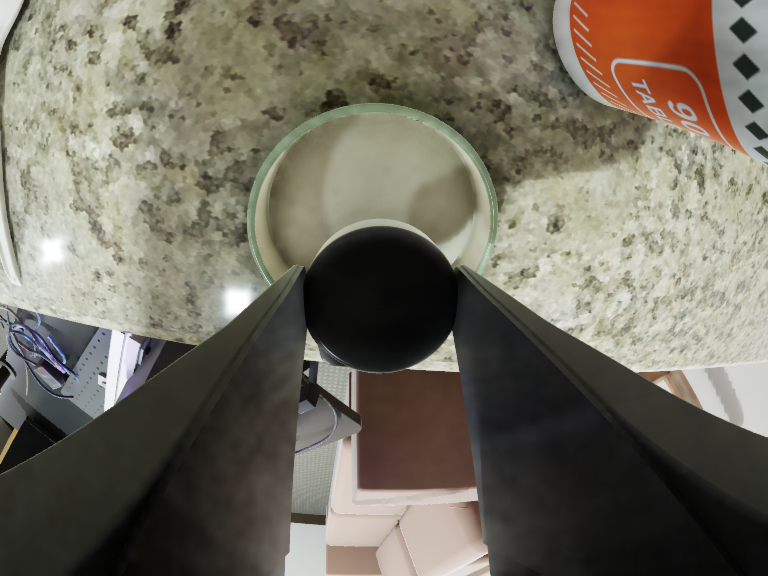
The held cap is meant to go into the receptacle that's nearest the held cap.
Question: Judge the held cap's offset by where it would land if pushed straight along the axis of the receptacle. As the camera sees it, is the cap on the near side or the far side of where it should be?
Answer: the far side
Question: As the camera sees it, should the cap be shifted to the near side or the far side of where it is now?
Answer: the near side
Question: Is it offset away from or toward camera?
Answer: Away
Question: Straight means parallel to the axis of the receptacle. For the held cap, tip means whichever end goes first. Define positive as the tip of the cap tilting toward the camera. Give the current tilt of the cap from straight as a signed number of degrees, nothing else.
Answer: -14
